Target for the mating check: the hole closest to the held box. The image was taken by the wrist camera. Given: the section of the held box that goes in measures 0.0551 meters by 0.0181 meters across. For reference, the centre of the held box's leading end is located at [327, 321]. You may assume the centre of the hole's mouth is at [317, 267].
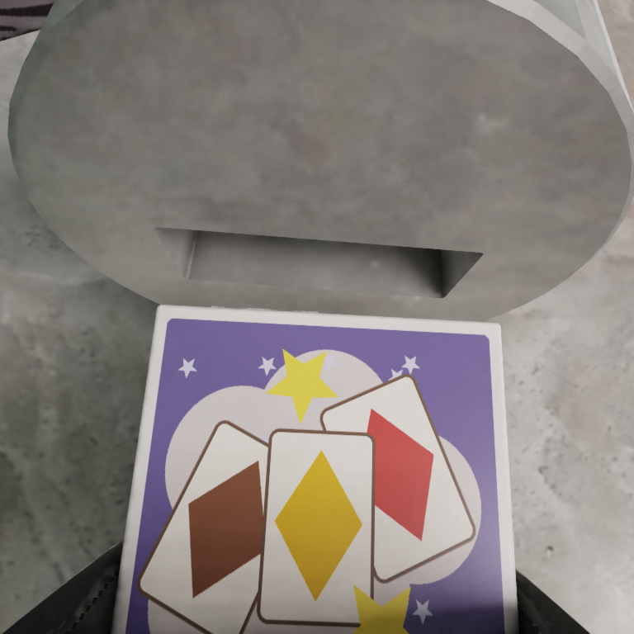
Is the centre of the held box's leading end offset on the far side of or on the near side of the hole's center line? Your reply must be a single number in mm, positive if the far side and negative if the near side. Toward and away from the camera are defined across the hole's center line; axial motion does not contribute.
-0.1
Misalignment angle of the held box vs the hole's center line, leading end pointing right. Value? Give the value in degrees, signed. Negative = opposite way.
-1
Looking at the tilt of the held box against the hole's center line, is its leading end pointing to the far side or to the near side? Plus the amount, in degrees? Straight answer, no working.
9 degrees to the near side
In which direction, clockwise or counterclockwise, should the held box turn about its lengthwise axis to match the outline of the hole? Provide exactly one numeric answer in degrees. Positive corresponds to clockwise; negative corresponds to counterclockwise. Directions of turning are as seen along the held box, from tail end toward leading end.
0
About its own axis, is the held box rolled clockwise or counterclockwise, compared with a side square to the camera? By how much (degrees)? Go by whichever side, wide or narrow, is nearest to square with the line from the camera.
3 degrees clockwise
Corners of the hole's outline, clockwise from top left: [152, 226], [485, 252], [443, 298], [185, 278]
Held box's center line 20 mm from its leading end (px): [322, 436]
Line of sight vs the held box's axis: 79 degrees
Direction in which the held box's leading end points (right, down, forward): [0.05, -0.98, 0.21]
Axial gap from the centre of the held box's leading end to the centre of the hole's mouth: 11.1 mm
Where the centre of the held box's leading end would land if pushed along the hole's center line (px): [330, 268]
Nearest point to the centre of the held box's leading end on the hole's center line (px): [313, 321]
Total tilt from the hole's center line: 9 degrees
